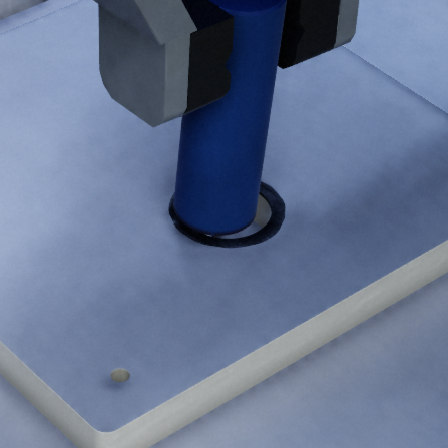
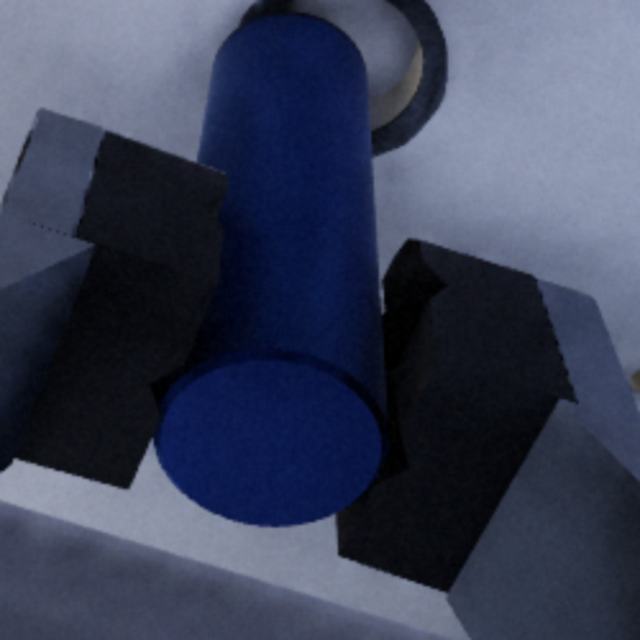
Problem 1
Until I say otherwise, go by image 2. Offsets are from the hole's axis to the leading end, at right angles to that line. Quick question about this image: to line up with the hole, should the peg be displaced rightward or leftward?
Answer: It should be displaced rightward.

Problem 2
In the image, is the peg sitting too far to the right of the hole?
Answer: No

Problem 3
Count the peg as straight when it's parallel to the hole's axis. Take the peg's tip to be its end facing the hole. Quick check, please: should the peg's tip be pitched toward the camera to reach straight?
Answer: No

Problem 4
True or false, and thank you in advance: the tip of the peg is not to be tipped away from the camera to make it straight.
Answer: False

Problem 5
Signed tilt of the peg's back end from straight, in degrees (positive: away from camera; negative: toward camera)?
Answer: +4°
